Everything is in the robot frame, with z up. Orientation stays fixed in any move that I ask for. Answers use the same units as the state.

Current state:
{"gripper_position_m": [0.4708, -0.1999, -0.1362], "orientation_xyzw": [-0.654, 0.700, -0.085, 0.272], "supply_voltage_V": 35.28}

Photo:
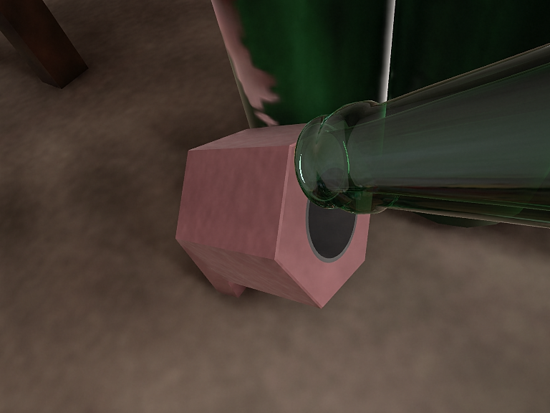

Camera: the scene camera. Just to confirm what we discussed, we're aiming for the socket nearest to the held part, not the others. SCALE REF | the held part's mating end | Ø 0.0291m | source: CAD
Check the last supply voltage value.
35.28 V

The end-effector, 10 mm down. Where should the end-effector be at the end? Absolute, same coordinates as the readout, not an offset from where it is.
[0.4708, -0.1999, -0.1462]
